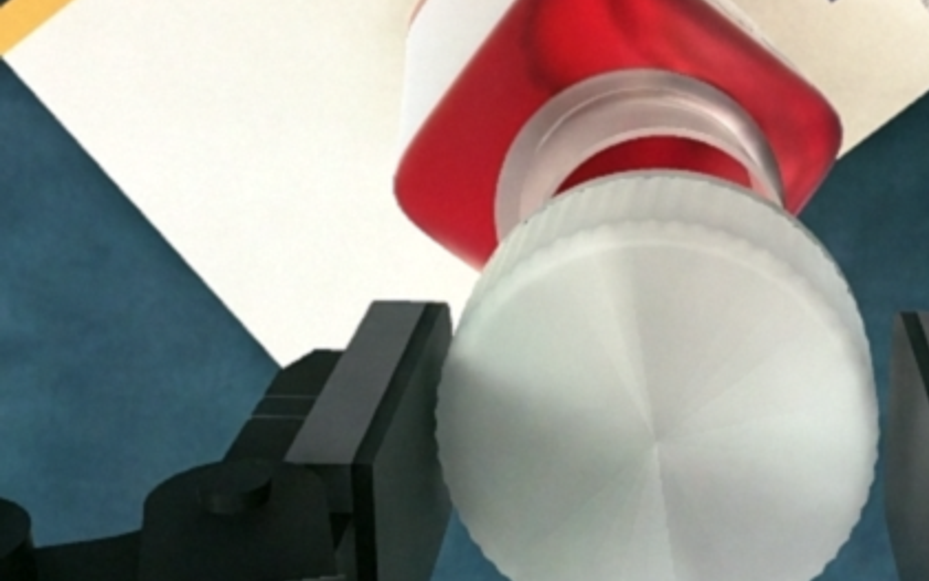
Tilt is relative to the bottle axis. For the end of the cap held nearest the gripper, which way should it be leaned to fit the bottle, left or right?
right

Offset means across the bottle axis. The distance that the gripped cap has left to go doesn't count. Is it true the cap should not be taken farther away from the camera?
No

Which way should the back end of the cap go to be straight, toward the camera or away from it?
Away from the camera, by 5°.

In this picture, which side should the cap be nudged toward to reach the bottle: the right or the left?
It should be nudged toward the right.

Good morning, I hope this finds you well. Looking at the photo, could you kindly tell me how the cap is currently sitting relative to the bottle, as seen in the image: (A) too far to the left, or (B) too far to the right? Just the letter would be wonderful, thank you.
A

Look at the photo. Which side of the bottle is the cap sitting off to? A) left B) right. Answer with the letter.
A
